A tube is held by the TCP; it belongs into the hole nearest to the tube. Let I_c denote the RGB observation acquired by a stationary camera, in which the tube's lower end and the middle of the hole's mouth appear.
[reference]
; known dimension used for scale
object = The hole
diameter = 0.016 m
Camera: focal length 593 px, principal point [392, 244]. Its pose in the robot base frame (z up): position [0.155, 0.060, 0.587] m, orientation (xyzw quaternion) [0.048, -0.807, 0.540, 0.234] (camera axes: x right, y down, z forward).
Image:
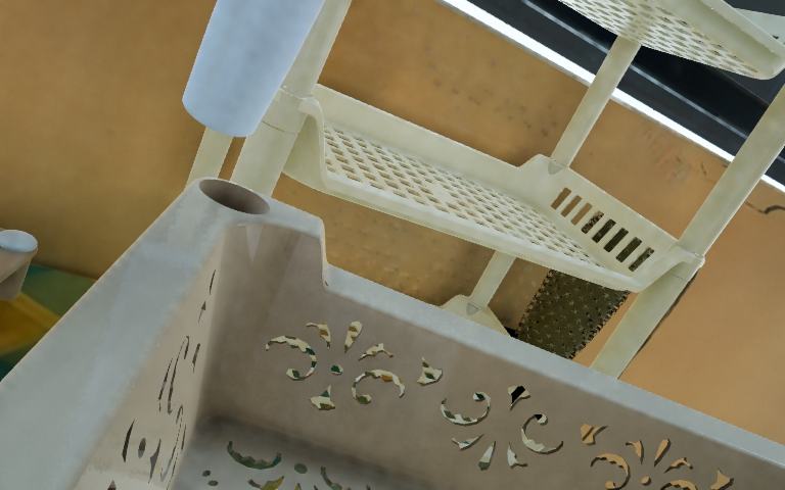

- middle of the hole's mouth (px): [235, 196]
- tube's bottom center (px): [218, 115]
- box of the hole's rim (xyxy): [198, 179, 270, 215]
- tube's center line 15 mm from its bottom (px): [248, 50]
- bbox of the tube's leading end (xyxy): [181, 94, 253, 138]
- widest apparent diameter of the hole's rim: 76 px
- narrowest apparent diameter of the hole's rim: 25 px
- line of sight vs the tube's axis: 66°
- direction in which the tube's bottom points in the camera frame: [-0.51, 0.74, 0.44]
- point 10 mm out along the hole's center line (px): [251, 156]
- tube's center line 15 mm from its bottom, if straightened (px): [244, 45]
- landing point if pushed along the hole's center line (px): [191, 188]
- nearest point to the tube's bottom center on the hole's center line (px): [262, 128]
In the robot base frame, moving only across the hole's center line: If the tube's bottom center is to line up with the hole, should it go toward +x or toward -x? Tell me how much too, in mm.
-x, 9.2 mm
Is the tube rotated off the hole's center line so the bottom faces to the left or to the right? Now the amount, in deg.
left, 4°
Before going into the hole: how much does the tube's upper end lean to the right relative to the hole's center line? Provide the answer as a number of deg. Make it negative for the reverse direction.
+4
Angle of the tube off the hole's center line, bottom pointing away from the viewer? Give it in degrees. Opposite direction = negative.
+10
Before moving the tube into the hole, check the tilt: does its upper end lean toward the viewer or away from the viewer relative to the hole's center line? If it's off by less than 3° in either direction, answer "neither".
toward
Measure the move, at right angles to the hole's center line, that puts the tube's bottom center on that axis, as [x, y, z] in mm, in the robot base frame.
[-9.2, -4.3, 0.0]
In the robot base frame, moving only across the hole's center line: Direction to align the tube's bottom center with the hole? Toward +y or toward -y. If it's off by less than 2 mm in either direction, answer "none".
-y
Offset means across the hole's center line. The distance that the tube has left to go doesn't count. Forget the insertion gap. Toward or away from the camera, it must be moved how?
Away from the camera
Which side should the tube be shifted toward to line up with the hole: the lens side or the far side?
the far side
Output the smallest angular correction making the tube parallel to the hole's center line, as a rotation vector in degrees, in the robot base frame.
[10, 4, 0]
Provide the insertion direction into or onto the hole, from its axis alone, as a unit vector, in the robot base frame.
[0.00, 0.00, -1.00]
